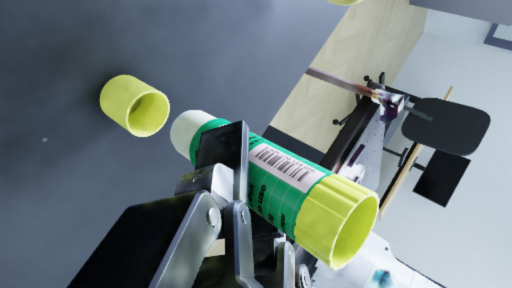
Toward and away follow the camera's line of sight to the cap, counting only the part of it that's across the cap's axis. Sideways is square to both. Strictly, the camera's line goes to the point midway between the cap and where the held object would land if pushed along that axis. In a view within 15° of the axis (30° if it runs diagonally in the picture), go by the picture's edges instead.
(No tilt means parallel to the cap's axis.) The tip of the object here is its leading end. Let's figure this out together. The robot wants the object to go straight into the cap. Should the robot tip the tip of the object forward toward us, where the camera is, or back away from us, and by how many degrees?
Forward toward us, 13 degrees.
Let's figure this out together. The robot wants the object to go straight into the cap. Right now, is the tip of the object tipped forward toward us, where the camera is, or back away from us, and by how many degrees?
Back away from us, 13 degrees.
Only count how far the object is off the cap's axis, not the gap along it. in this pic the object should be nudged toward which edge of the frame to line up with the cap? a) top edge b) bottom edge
b
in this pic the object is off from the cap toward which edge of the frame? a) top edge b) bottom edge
a
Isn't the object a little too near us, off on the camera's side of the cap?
No
